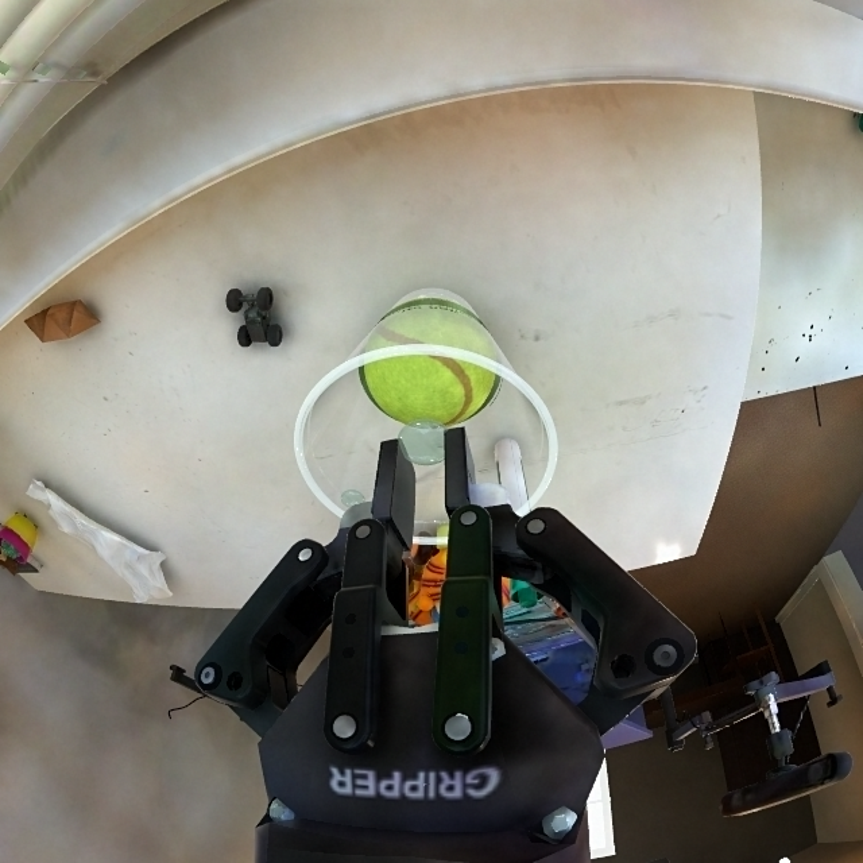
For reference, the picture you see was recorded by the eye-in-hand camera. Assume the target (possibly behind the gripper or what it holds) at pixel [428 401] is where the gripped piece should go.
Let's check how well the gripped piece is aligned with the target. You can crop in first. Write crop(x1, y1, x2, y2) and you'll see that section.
crop(350, 340, 490, 480)
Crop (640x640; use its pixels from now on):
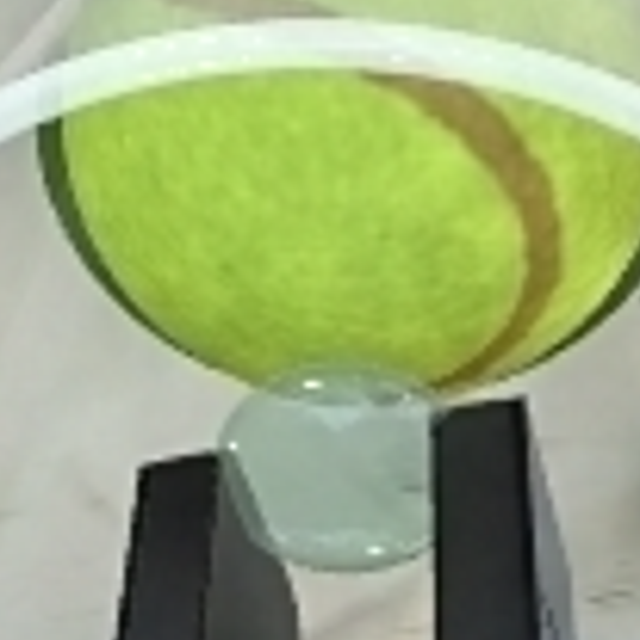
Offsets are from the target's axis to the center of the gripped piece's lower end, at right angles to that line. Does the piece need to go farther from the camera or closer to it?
Farther from the camera, by 3.9 mm.
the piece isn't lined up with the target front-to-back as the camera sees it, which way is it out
forward, toward the camera
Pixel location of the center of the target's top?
(356, 280)
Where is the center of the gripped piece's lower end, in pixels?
(345, 446)
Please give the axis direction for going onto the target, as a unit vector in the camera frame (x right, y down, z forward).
[0.03, -0.63, 0.78]
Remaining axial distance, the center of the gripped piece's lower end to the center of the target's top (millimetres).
28.9 mm
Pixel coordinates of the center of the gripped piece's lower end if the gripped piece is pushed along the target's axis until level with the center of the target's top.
(357, 246)
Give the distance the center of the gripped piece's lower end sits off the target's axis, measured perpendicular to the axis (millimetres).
3.9 mm
